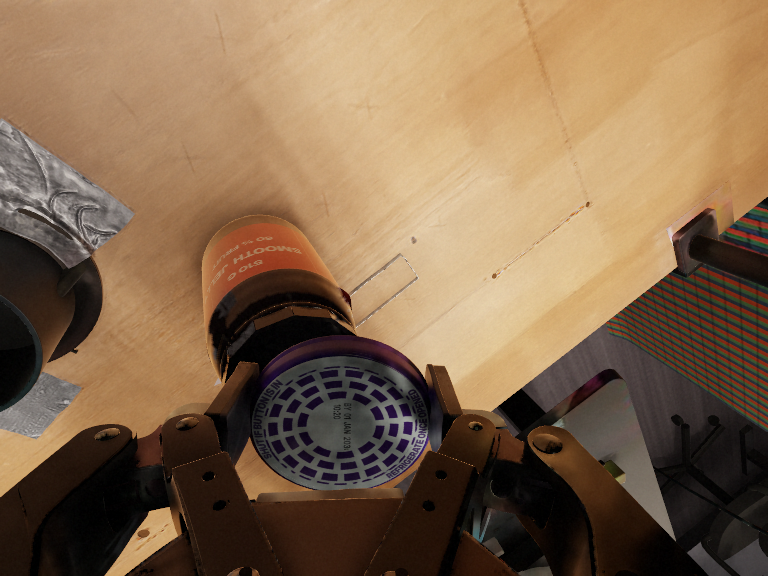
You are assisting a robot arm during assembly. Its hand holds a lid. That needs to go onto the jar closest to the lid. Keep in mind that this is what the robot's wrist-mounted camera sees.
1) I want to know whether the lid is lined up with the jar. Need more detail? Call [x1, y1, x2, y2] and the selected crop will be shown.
[110, 220, 450, 560]
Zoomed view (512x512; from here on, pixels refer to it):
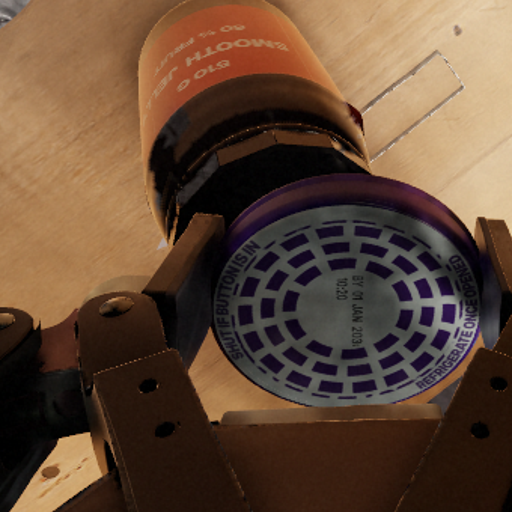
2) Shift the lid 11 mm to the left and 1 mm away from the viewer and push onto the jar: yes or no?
No. Swing the lid's tail end 17° to the right and 5° away from the viewer, pivoting on its leading end. Then make that move, and guide it straight on.
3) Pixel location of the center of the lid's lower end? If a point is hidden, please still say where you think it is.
[349, 287]
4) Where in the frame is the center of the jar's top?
[284, 236]
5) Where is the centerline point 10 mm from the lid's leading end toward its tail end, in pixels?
[348, 316]
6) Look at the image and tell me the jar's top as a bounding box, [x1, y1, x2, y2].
[172, 144, 384, 319]
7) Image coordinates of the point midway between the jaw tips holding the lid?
[351, 239]
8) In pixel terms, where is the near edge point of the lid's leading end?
[313, 175]
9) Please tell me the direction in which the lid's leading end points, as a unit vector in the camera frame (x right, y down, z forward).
[-0.06, -0.43, 0.90]
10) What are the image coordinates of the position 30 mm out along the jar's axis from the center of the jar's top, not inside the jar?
[308, 309]
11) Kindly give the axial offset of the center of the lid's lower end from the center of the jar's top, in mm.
30 mm
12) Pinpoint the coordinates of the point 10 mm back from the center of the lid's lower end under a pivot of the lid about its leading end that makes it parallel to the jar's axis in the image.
[361, 315]
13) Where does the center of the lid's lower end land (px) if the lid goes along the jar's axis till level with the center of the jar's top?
[320, 219]
